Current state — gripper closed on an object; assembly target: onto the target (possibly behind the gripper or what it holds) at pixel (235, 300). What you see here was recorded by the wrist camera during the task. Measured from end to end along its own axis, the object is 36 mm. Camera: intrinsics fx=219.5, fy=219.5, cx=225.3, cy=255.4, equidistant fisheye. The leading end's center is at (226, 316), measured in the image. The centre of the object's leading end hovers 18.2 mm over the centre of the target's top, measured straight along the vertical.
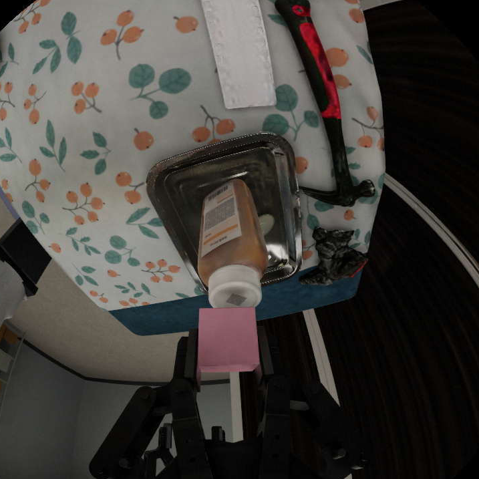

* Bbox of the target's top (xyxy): [208, 283, 262, 314]
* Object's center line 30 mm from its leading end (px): (227, 359)
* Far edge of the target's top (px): (236, 314)
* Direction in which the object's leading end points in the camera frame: [-0.02, -0.80, 0.61]
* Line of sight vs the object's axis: 69 degrees
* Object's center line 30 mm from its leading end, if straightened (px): (228, 357)
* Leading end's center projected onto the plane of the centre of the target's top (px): (225, 295)
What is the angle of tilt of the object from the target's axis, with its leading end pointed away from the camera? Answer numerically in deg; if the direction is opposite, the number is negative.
-10
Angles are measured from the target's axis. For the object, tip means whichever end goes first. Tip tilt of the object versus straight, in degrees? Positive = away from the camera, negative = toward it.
-10°
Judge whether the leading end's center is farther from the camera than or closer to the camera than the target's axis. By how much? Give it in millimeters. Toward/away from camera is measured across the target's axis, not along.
Closer, 7 mm
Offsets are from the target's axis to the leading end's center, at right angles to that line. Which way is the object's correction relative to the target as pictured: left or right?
Right
